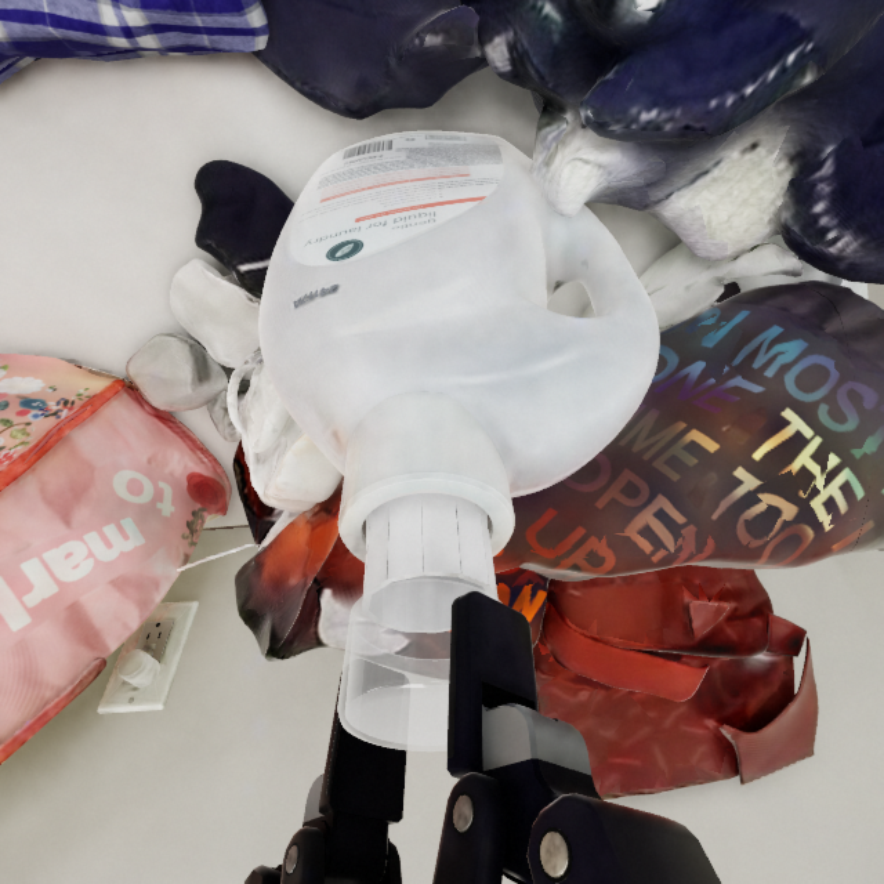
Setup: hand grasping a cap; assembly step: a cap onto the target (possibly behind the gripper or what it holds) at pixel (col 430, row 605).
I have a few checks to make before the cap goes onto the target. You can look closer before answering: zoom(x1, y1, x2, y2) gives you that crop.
zoom(310, 540, 540, 770)
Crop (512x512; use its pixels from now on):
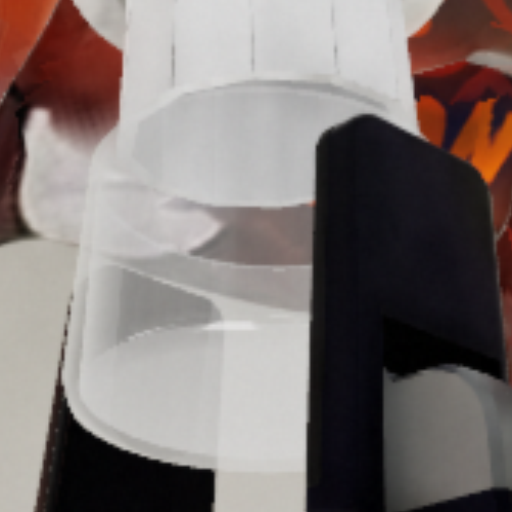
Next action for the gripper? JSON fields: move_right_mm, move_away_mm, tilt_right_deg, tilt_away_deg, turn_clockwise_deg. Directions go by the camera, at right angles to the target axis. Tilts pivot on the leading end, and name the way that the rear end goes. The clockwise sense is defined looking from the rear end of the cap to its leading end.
{"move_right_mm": 0.1, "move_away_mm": -0.5, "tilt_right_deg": 4, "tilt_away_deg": 5, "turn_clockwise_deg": 0}
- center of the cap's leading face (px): (268, 186)
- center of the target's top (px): (268, 146)
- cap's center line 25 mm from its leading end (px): (260, 398)
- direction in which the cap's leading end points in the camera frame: [0.02, -0.66, 0.75]
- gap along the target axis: 0.52 cm
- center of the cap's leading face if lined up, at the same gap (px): (269, 184)
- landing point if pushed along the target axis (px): (267, 148)
